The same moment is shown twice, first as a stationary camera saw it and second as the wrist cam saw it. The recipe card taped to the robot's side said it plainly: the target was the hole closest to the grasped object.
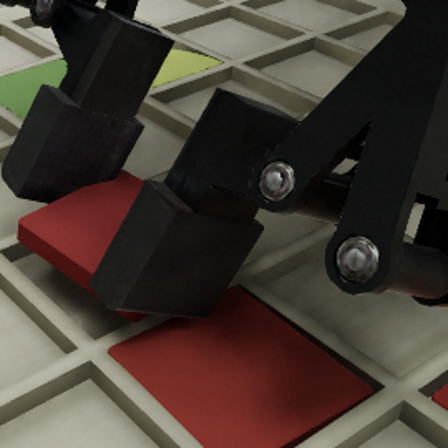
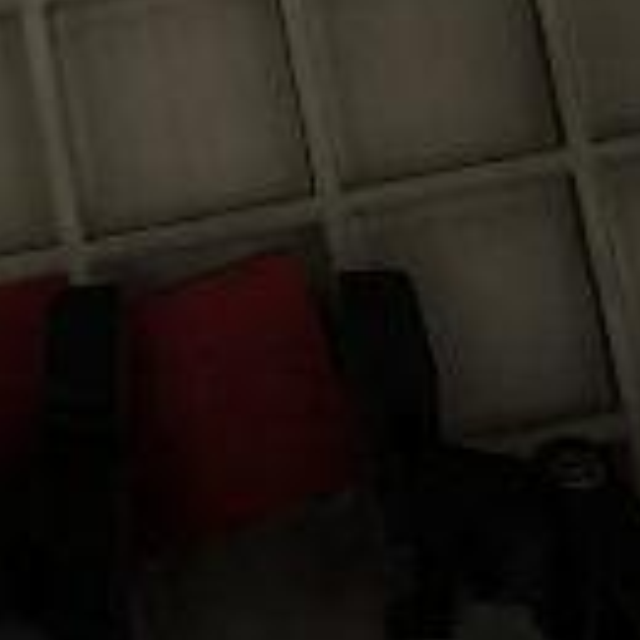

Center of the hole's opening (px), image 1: (108, 262)
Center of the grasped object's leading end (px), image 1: (126, 247)
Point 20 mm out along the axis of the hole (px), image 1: (111, 158)
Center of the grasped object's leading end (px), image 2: (219, 394)
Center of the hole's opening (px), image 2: (229, 365)
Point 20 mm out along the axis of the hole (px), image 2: (249, 410)
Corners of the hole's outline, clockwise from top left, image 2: (88, 266), (323, 220), (370, 464), (132, 514)
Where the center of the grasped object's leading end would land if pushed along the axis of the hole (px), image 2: (216, 386)
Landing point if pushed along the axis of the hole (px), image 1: (125, 263)
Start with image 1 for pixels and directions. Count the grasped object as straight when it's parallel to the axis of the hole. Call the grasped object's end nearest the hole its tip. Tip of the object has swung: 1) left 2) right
1
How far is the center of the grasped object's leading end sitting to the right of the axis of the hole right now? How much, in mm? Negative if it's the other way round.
2.7
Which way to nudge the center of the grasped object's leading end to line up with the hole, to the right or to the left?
Left
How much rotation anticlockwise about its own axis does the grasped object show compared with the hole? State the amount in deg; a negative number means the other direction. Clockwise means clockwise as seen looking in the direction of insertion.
9.2
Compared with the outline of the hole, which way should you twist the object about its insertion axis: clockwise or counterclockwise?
Twist it clockwise.
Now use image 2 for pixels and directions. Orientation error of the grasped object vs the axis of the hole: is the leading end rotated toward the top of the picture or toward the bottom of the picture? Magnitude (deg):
Up, 4.8 degrees
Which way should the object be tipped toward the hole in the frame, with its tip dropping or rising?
dropping
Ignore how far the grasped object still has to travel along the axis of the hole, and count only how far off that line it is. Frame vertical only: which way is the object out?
Toward the bottom
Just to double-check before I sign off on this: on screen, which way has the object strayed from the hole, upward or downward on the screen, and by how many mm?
Downward, 2.3 mm
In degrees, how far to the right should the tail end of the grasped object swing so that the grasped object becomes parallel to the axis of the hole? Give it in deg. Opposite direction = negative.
2.8
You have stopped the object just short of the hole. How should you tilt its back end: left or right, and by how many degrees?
Right, 2.8°
